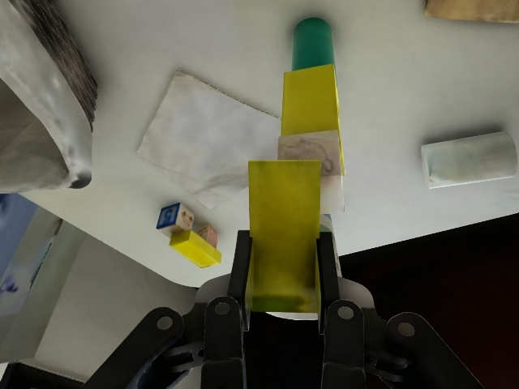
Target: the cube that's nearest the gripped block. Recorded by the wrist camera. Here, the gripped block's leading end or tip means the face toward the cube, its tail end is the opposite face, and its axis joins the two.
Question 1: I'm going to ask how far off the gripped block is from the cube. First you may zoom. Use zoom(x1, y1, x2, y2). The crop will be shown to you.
zoom(140, 110, 370, 340)
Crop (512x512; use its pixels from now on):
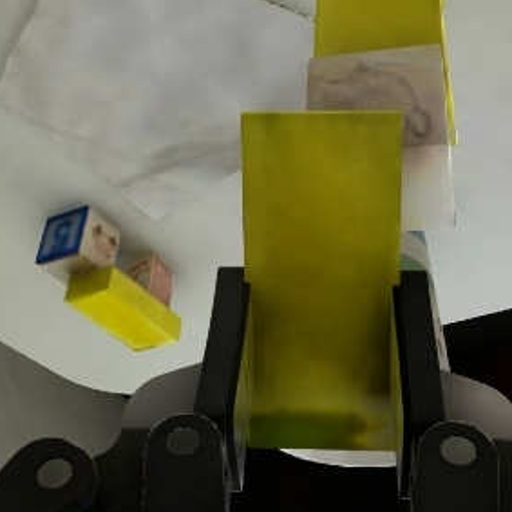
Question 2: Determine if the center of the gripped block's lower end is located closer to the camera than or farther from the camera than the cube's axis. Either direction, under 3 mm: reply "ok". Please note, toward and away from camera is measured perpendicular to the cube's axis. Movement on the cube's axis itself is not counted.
ok
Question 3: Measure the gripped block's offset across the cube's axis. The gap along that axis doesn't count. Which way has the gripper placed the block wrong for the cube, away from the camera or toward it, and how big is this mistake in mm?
Away from the camera, 1.4 mm.
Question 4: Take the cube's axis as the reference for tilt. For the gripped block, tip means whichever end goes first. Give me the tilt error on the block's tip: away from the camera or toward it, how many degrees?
Away from the camera, 14°
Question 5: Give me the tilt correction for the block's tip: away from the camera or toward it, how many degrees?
Toward the camera, 14°
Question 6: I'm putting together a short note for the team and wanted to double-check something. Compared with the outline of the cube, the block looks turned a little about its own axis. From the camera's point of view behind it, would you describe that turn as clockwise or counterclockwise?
Clockwise
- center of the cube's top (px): (382, 194)
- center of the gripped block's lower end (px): (322, 236)
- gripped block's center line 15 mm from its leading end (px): (321, 288)
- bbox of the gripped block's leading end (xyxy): [240, 110, 402, 339]
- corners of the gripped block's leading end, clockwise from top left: (240, 111), (402, 110), (390, 339), (259, 337)
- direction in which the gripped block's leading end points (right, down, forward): [0.07, -0.61, 0.79]
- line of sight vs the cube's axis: 52 degrees
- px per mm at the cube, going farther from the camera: 3.0
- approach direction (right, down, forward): [0.07, -0.79, 0.61]
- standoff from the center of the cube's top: 9.8 mm
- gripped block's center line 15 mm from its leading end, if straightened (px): (320, 301)
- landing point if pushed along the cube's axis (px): (324, 198)
